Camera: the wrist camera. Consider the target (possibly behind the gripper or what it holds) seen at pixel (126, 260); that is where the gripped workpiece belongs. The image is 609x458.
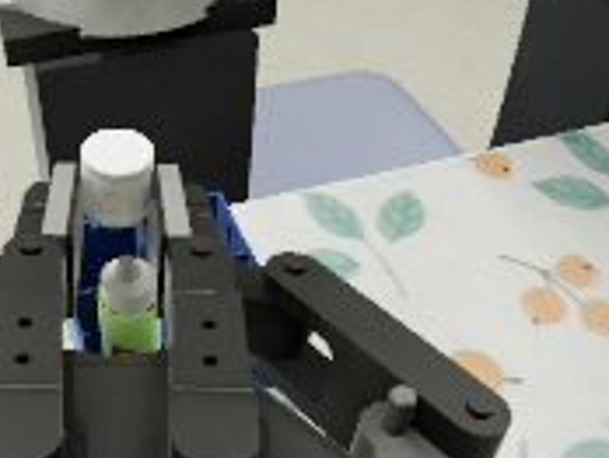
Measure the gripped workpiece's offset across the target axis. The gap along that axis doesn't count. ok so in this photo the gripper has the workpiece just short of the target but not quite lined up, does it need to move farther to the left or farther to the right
farther to the right

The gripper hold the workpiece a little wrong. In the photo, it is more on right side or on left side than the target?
Left side

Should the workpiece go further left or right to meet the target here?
right

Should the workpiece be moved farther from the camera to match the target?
No

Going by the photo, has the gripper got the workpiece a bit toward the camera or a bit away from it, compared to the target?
A bit away from the camera, 5 mm.

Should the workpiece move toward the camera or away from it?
toward
